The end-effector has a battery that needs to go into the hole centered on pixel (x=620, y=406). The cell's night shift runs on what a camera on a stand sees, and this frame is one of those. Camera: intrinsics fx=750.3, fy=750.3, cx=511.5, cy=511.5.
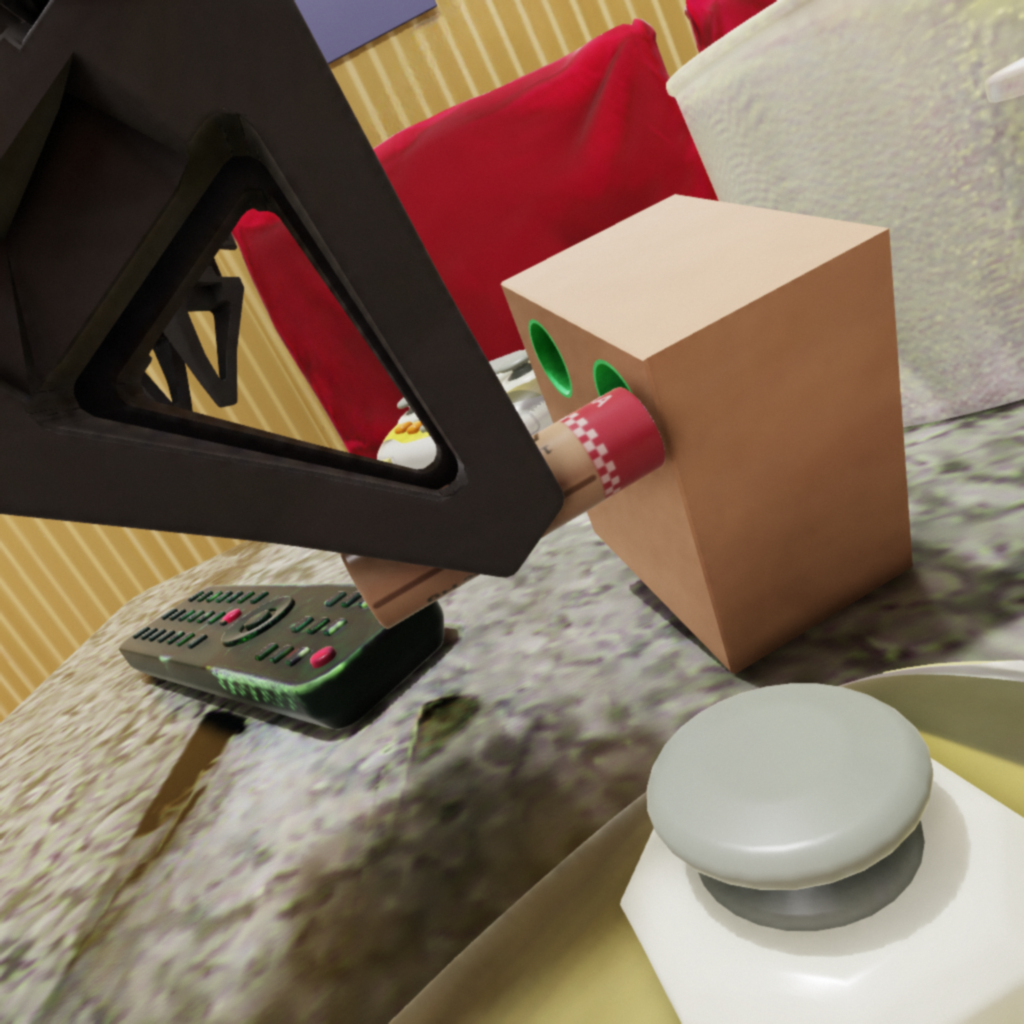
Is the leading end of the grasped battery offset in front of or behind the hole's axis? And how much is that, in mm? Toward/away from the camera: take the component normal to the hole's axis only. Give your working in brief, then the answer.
Leading end at (646, 422), hole at (620, 406)
Gap along the axis ≈ 1.4 mm
Pushed straight in, it lands at (653, 418)
Its miss has a component of 23.8 px toward the viewer
Scale that way ≈ 2.0 px/mm
Offset = 23.8 / 2.0 = 11.9 mm
So: 11.9 mm in front
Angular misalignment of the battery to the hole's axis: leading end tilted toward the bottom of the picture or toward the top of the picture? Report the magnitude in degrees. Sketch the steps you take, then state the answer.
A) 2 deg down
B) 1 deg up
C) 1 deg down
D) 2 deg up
Leading end at (646, 422)
50 mm back along its center line: (364, 587)
If it were straight, that would be at (359, 580)
The difference has a component of 9.0 px toward the bottom of the picture
At about 6.76 px/mm, that's 9.0 / 6.76 = 1.3 mm
Its back end leans asin(1.3 / 50) = 1° that way, so its leading end points toward the top of the picture
So: B
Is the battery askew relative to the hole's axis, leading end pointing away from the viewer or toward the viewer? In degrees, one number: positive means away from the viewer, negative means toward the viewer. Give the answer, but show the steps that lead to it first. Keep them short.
If it were straight, the battery would be seen about 71° from end-on
It's seen about 71° from end-on
Its back end leans 71 - 71 = 0°
So: 0
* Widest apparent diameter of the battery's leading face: 90 px
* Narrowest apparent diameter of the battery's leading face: 30 px
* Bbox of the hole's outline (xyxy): [595, 364, 646, 447]
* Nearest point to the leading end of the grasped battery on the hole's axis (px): (613, 410)
